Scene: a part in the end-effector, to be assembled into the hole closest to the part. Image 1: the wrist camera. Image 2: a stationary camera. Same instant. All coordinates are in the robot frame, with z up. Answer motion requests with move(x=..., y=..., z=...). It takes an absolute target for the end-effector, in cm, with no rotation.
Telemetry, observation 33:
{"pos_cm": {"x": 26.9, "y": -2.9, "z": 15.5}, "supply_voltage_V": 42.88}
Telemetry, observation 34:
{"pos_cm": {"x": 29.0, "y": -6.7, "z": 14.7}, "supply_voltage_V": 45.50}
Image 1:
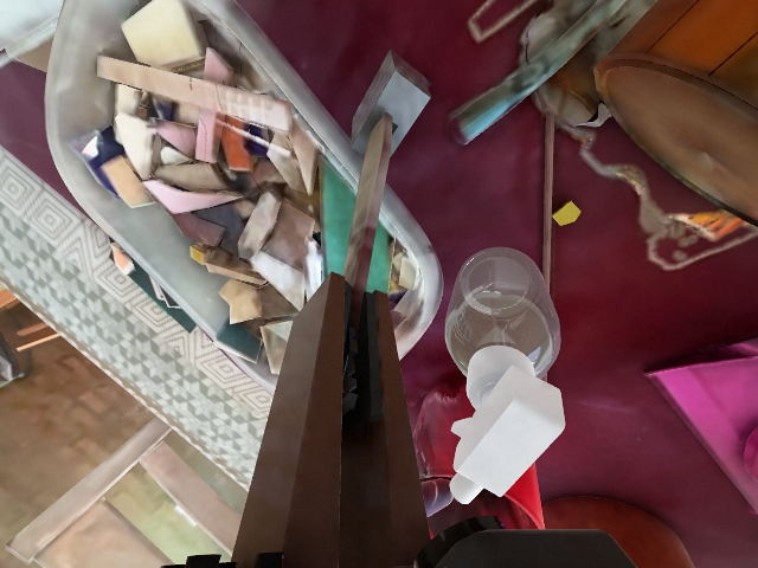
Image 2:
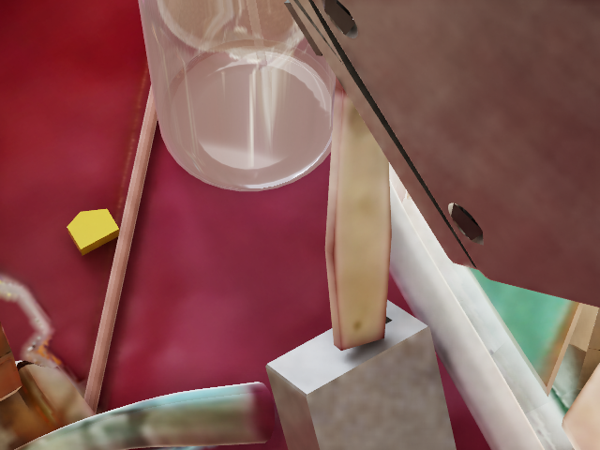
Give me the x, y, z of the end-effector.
{"x": 29.0, "y": -6.7, "z": 14.7}

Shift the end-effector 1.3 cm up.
move(x=29.0, y=-6.7, z=16.0)

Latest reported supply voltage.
45.50 V
